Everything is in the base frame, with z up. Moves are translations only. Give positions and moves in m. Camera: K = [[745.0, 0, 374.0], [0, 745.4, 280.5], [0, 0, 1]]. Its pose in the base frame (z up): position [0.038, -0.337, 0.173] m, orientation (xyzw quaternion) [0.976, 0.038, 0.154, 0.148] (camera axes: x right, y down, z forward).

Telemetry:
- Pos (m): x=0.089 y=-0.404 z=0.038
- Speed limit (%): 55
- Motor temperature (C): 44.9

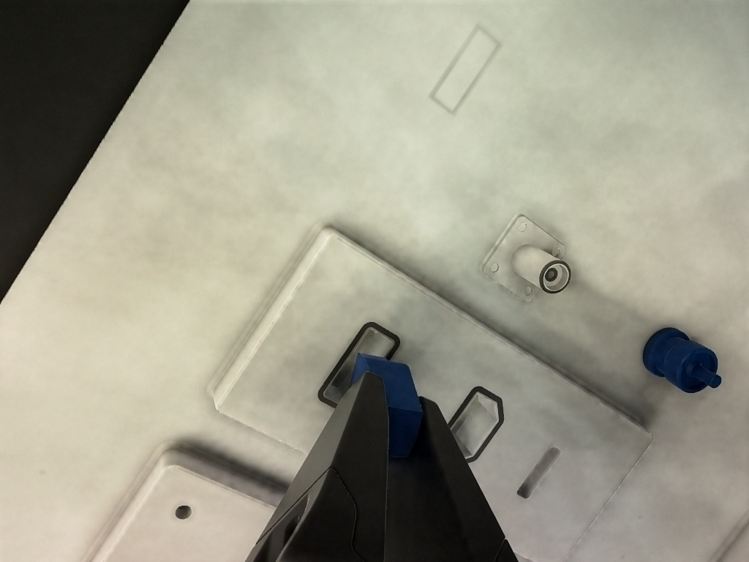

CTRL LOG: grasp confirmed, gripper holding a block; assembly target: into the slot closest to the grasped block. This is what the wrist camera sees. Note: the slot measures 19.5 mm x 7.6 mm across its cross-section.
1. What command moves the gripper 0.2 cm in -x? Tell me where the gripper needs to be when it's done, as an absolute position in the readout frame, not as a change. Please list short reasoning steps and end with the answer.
Now at x=0.089 y=-0.404 z=0.038
Move by x=-0.002 y=0.000 z=0.000
x: 0.089 - 0.002 = 0.087
y: -0.404 + 0.000 = -0.404
z: 0.038 + 0.000 = 0.038
Answer: x=0.087 y=-0.404 z=0.038
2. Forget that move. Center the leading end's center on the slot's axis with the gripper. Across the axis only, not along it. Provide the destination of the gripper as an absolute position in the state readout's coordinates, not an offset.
x=0.091 y=-0.402 z=0.038
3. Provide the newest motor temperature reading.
44.9 C
